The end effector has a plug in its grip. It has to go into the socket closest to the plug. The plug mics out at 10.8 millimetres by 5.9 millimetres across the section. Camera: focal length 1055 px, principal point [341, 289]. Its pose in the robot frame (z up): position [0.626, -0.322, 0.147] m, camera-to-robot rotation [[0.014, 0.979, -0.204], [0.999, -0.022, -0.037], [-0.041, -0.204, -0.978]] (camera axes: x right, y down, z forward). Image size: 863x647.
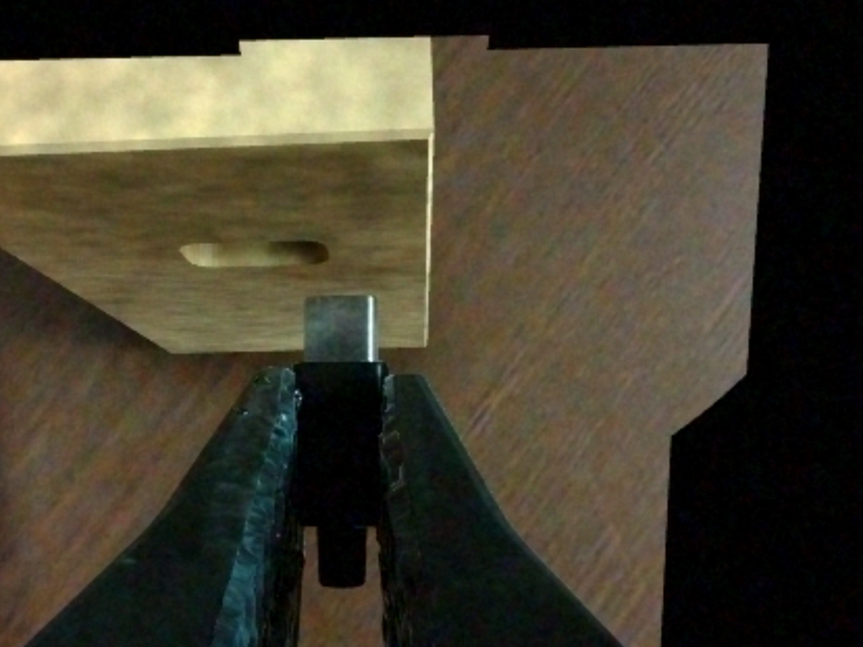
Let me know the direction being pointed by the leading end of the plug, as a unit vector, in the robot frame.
[-1.00, 0.01, 0.07]
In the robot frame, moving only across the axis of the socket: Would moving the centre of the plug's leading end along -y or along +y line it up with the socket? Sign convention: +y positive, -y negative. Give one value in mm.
-9.2
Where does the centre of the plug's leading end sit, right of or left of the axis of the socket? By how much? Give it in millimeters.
Right, 9.4 mm
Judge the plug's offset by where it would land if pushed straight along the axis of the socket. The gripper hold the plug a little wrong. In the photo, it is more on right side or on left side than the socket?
Right side
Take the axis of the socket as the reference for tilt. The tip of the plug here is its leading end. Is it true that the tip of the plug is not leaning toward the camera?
No
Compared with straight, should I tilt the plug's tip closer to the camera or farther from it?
Farther from the camera.
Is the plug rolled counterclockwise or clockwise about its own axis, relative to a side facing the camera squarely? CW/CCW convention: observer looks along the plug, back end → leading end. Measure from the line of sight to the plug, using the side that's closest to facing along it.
Counterclockwise
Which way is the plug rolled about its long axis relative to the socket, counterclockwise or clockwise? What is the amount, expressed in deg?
Counterclockwise, 3°
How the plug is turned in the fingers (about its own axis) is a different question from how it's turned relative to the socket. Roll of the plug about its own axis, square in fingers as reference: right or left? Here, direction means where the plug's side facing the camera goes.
Left
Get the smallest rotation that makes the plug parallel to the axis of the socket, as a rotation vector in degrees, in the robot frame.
[0, -4, 1]
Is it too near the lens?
No
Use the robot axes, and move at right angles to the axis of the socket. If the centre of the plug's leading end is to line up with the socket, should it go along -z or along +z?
+z
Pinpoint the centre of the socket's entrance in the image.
[256, 254]
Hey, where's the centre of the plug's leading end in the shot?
[340, 296]
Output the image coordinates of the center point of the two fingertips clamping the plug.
[340, 420]
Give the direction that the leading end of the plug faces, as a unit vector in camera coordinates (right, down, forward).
[-0.01, -0.99, 0.13]
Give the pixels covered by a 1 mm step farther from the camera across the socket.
2.2
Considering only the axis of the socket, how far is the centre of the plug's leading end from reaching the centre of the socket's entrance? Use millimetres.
4.3 mm
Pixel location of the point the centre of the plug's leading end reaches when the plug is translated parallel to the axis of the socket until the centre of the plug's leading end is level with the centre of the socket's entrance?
[340, 258]
